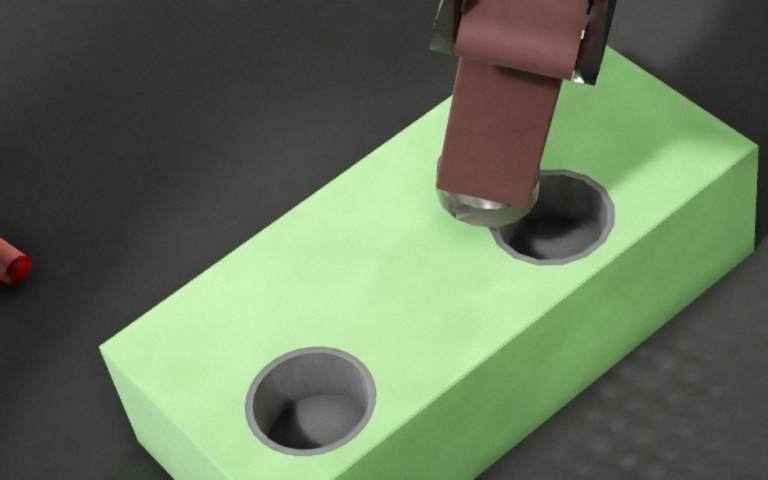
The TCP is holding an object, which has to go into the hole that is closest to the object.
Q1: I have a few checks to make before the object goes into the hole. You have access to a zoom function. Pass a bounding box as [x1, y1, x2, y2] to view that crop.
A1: [280, 0, 690, 410]
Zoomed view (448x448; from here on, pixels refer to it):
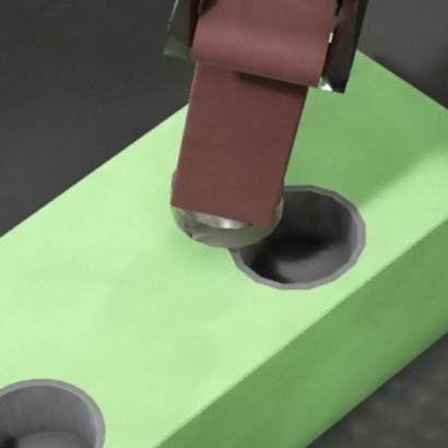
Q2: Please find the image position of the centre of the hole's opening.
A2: (296, 236)
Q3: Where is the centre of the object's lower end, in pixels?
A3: (226, 205)
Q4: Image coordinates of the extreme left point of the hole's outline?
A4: (235, 243)
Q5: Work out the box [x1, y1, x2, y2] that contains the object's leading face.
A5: [170, 164, 282, 248]
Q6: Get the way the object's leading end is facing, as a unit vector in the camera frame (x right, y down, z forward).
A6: [0.00, 0.65, 0.76]
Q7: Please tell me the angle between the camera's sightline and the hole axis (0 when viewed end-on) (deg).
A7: 40.7°
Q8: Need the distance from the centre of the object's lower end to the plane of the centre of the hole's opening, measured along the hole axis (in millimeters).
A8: 11 mm
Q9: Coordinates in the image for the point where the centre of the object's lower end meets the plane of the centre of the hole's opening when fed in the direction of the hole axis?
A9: (230, 238)
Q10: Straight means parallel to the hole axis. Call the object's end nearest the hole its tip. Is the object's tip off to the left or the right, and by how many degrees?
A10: The left, 7.2°
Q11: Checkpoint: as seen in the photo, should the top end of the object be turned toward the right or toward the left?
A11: left
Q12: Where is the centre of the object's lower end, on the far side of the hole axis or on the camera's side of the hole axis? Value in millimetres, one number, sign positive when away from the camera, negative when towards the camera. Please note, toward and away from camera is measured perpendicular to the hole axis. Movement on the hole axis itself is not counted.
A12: 1
